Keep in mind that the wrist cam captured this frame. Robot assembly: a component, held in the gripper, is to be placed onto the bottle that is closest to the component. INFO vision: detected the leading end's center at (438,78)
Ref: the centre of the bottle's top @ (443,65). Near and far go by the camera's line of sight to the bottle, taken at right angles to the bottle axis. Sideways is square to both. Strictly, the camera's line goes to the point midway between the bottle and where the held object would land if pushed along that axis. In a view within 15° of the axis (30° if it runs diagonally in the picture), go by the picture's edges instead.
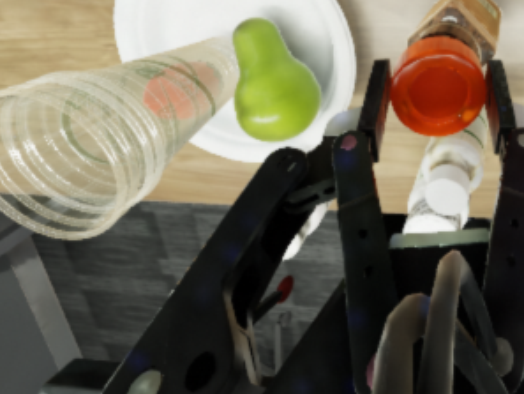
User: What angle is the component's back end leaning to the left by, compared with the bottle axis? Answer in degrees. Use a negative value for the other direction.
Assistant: -12
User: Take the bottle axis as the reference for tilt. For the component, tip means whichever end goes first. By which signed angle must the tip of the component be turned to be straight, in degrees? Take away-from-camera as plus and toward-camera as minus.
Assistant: -6°
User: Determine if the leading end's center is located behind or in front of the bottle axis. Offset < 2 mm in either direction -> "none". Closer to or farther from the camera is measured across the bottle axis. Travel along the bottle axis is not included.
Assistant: none
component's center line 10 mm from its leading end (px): (438,89)
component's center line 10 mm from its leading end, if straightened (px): (433,89)
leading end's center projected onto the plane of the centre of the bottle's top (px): (443,66)
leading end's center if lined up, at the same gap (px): (438,77)
